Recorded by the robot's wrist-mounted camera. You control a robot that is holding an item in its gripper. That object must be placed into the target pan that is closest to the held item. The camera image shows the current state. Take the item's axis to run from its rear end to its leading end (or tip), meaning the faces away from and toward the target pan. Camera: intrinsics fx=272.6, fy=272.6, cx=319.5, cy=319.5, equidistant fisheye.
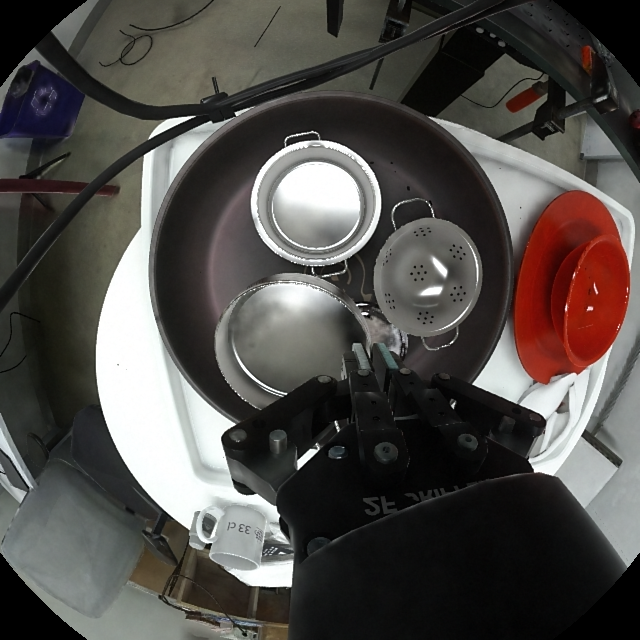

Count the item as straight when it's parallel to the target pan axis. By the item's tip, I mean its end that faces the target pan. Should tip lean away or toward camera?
away

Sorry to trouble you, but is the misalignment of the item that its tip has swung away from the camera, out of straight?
No

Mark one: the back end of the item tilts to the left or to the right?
left

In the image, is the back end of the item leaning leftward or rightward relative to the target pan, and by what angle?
Leftward, 3.9°

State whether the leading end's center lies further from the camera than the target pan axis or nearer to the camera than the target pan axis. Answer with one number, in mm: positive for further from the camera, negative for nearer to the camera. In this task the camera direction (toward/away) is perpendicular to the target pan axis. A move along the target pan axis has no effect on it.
28.7

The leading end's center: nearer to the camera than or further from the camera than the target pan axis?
Further

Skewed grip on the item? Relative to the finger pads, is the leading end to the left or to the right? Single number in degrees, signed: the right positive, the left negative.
4.3

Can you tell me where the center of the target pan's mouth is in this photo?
[338, 292]

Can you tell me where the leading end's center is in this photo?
[295, 343]

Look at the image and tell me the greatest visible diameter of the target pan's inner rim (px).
356

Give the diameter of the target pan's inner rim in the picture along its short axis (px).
347

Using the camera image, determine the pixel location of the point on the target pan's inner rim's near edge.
[342, 96]

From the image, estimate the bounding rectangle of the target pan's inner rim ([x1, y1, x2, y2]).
[155, 96, 509, 445]

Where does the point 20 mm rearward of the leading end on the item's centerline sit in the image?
[290, 359]

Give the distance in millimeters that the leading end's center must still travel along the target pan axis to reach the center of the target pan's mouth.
Can't tell exactly from nearly end-on: probably 14 to 35 mm. A look from the side would help.

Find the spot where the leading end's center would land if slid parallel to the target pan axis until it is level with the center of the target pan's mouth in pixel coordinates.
[298, 329]

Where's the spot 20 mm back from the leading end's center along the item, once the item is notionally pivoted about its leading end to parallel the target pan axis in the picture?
[292, 357]
